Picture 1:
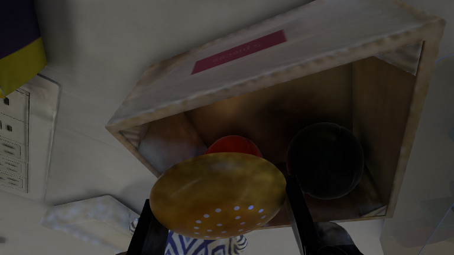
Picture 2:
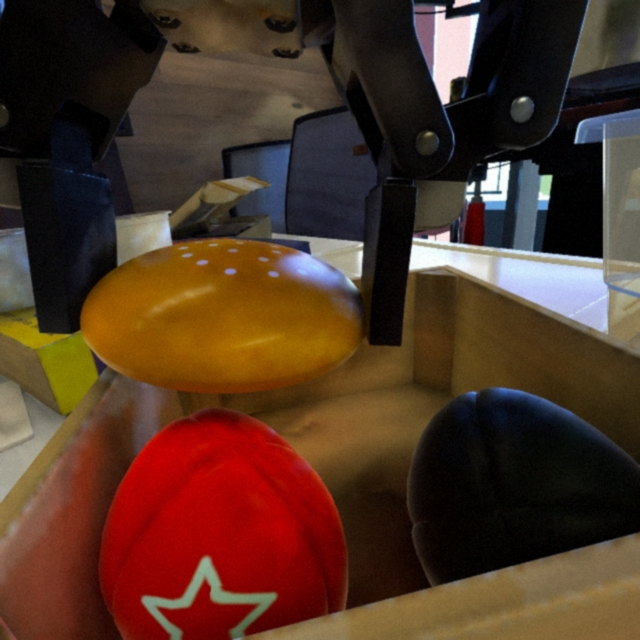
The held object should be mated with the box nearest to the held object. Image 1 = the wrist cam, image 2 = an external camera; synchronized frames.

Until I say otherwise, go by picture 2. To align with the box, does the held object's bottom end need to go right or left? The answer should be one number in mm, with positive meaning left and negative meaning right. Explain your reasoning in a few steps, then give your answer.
Leading end at (237, 319), box at (346, 348)
Gap along the axis ≈ 9.0 mm
Pushed straight in, it lands at (242, 348)
Its miss has a component of 103.3 px left
Scale that way ≈ 3.57 px/mm
Offset = 103.3 / 3.57 = 28.9 mm
So: -28.9

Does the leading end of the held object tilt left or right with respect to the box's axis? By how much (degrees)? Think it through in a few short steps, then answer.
Leading end at (237, 319)
20 mm back along its center line: (236, 248)
If it were straight, that would be at (224, 247)
The difference has a component of 13.1 px right
At about 3.96 px/mm, that's 13.1 / 3.96 = 3.3 mm
Its rear end leans asin(3.3 / 20) = 9° that way, so its leading end points left
So: 9° left

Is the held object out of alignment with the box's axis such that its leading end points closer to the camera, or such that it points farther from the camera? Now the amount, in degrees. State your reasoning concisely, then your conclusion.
If it were straight, the held object would be seen about 70° from end-on
It's seen about 65° from end-on
Its rear end leans 70 - 65 = 5° closer to the camera, so its leading end points farther from the camera
So: 5° farther

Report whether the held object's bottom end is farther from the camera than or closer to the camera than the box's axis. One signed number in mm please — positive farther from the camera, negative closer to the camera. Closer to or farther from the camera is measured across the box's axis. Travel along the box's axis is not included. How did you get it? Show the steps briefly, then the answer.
Picture 2: leading end at (237, 319), box at (346, 348)
Picture 1: leading end at (219, 191), box at (273, 179)
Let g be the gap along the axis, d the offset away from picture 2's camera, and s the offset to the right in picture 2
s ≈ -28.9 mm
In picture 2 it looks 9.6 mm out along the axis: 0.89 g + 0.45 d + 0.08 s = 9.6
In picture 1 it looks 4.7 mm out along the axis: 0.83 g - 0.55 d - 0.06 s = 4.7
Solving: g = 9.1 mm, d = 8.4 mm
So: 8.4
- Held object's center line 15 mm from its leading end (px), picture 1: (222, 219)
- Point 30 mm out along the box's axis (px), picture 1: (279, 234)
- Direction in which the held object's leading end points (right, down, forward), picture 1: [-0.11, -0.68, 0.72]
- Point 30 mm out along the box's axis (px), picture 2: (340, 237)
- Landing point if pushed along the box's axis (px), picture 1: (220, 178)
